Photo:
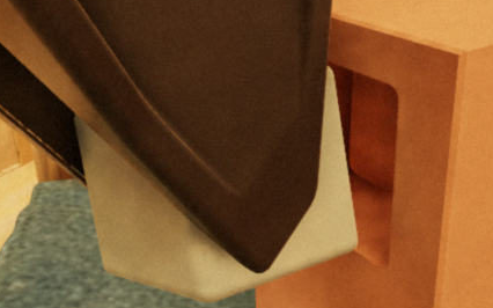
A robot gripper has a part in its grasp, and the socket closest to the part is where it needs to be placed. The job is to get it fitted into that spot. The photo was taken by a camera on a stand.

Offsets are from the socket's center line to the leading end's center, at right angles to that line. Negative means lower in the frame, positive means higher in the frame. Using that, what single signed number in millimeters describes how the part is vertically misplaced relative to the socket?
+0.6 mm
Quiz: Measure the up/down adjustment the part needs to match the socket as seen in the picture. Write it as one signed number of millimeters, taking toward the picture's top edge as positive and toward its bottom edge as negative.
-0.6 mm
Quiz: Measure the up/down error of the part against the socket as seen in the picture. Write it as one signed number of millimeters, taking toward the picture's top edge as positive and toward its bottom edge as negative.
+0.6 mm
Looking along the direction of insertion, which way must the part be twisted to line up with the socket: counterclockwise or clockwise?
clockwise
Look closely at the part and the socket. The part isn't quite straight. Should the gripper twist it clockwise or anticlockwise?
clockwise
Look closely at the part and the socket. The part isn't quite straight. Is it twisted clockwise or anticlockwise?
anticlockwise
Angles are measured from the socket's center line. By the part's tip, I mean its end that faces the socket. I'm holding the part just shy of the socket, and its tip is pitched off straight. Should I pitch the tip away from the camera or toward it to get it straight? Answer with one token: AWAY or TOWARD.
TOWARD
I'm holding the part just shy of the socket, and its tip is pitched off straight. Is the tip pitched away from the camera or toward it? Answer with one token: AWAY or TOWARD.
AWAY
